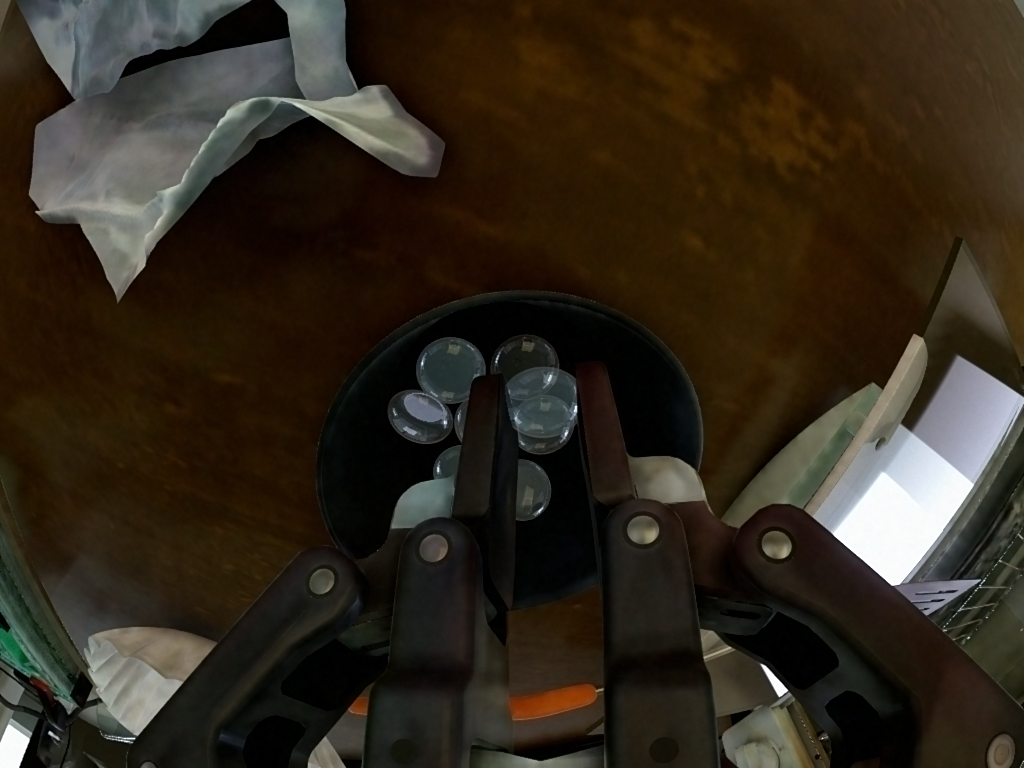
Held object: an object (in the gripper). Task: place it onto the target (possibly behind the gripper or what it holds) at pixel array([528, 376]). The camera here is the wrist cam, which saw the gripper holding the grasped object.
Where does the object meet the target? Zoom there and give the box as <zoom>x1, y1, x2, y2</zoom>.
<zoom>470, 310, 610, 450</zoom>
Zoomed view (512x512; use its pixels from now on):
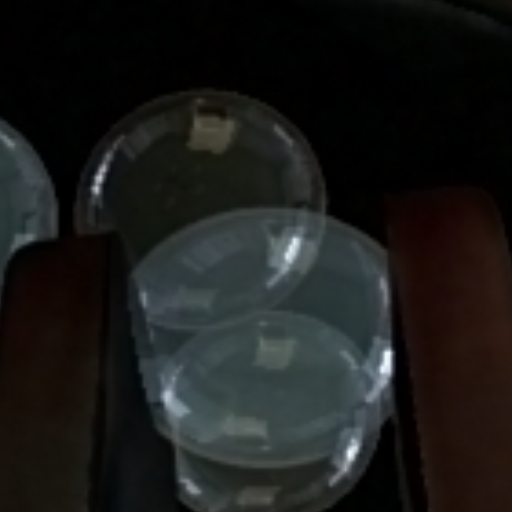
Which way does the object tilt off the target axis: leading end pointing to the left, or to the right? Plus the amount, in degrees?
12 degrees right
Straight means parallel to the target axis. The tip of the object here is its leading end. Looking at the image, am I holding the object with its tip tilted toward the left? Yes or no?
No
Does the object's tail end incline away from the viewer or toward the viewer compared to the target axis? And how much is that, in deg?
12 degrees away
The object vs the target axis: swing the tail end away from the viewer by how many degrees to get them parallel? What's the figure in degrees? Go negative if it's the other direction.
-12
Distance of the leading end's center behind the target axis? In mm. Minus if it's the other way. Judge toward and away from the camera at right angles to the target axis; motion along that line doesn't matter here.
-2.2
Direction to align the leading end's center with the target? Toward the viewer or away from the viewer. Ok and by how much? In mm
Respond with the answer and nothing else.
2.2 mm away
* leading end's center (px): (266, 304)
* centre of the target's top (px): (212, 243)
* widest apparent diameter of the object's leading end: 284 px
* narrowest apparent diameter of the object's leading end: 213 px
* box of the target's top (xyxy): [133, 169, 290, 313]
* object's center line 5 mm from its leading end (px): (268, 359)
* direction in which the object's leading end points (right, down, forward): [0.03, -0.65, 0.76]
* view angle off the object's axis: 41 degrees
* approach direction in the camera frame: [-0.11, -0.42, 0.90]
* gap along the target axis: 16.0 mm
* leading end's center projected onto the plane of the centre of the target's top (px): (228, 207)
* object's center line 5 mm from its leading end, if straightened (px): (280, 340)
